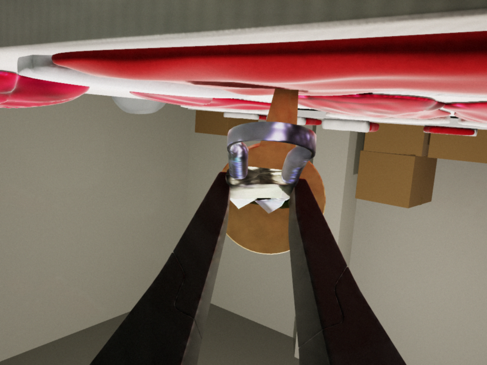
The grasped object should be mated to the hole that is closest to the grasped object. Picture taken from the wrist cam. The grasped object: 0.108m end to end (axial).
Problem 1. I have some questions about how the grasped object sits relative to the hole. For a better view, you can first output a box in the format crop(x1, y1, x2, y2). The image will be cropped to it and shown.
crop(180, 170, 330, 320)
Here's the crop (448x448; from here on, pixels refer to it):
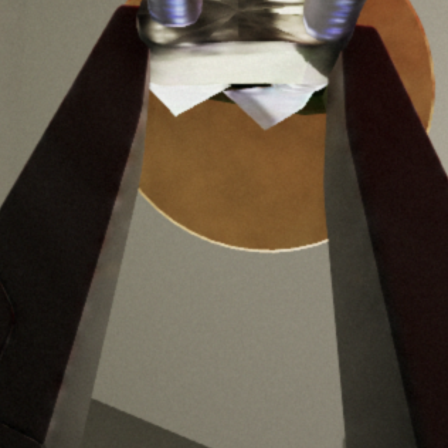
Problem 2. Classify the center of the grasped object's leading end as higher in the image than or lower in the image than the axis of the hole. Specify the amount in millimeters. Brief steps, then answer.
Leading end at (220,123), hole at (267,91)
Gap along the axis ≈ 19.8 mm
Pushed straight in, it lands at (224,98)
Its miss has a component of 7.2 px toward the bottom of the picture
Scale that way ≈ 5.78 px/mm
Offset = 7.2 / 5.78 = 1.2 mm
Answer: Lower, 1.2 mm
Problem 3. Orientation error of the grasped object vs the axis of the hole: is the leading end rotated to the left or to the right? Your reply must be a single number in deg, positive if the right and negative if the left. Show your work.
Leading end at (220,123)
50 mm back along its center line: (237,53)
If it were straight, that would be at (206,214)
The difference has a component of 29.4 px to the right
At about 8.54 px/mm, that's 29.4 / 8.54 = 3.4 mm
Its back end leans asin(3.4 / 50) = 4° that way, so its leading end points to the left
Answer: -4
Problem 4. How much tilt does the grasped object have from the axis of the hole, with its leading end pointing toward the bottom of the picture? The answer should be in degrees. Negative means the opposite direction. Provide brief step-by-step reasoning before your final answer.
Leading end at (220,123)
50 mm back along its center line: (237,53)
If it were straight, that would be at (206,214)
The difference has a component of 154.7 px toward the top of the picture
At about 8.38 px/mm, that's 154.7 / 8.38 = 18.5 mm
Its back end leans asin(18.5 / 50) = 22° that way, so its leading end points toward the bottom of the picture
Answer: +22
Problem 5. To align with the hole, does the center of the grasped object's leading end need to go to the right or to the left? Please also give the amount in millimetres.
Right, 7.2 mm
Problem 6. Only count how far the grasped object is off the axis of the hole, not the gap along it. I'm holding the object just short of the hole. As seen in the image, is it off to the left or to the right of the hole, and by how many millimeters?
To the left, 7.2 mm
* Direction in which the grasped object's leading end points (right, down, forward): [-0.02, 0.23, 0.97]
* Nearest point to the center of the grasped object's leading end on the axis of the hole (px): (267,115)
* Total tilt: 22°
